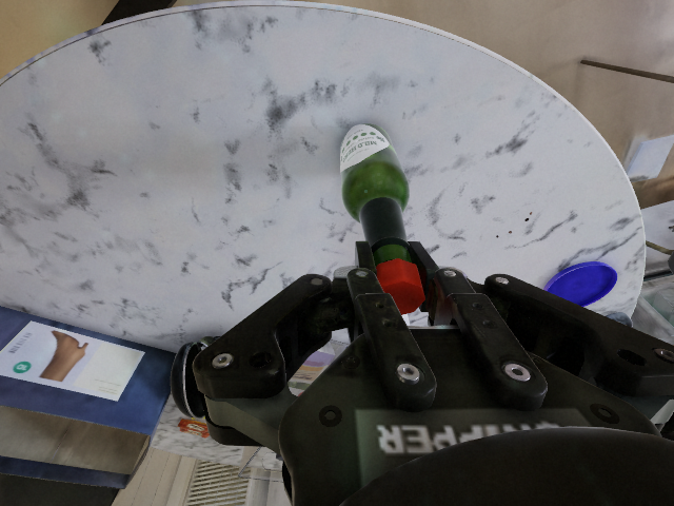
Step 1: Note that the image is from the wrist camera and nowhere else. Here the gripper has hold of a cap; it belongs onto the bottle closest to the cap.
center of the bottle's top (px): (393, 274)
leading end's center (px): (394, 277)
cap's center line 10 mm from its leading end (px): (397, 292)
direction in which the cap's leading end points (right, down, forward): [-0.01, -0.62, 0.78]
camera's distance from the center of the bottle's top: 15.4 cm
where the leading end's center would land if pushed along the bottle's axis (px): (392, 271)

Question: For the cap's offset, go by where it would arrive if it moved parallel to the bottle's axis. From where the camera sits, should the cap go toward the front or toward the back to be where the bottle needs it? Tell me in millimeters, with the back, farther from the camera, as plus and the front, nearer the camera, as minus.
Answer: +2 mm

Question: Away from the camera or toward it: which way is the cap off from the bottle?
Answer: toward

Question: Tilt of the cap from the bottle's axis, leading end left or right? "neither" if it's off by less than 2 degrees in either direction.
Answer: neither
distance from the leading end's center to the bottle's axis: 2 mm
